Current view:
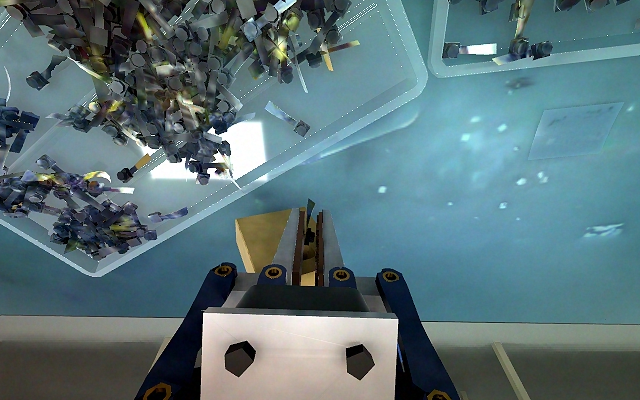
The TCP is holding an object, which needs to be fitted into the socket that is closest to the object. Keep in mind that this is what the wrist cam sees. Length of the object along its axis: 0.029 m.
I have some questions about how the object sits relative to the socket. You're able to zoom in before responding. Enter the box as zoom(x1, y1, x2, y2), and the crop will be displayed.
zoom(250, 180, 350, 280)
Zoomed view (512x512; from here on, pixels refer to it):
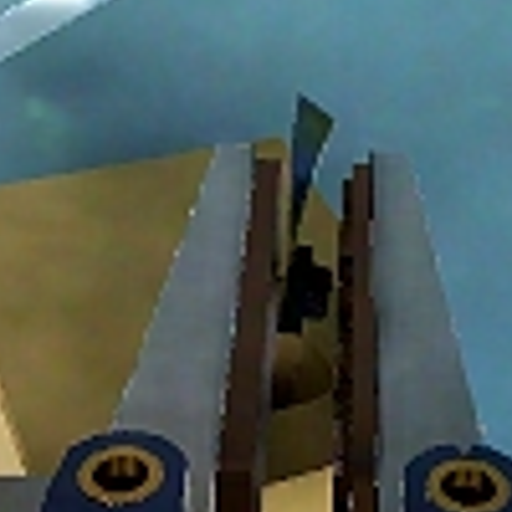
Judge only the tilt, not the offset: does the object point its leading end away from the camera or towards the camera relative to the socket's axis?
Towards
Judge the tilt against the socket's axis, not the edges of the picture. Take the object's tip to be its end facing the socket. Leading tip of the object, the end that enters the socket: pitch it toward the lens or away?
Away
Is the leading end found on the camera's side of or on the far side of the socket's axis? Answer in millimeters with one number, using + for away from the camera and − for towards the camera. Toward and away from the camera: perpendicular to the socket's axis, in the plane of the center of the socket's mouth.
-1
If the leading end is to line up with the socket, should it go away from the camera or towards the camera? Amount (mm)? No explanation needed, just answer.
1 mm away
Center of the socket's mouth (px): (280, 366)
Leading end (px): (300, 316)
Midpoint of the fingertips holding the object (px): (309, 245)
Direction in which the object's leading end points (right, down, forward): [-0.15, 0.84, 0.52]
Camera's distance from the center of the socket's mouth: 17.7 cm
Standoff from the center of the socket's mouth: 9 mm
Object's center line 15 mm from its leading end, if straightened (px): (315, 217)
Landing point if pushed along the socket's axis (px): (291, 373)
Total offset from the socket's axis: 2 mm
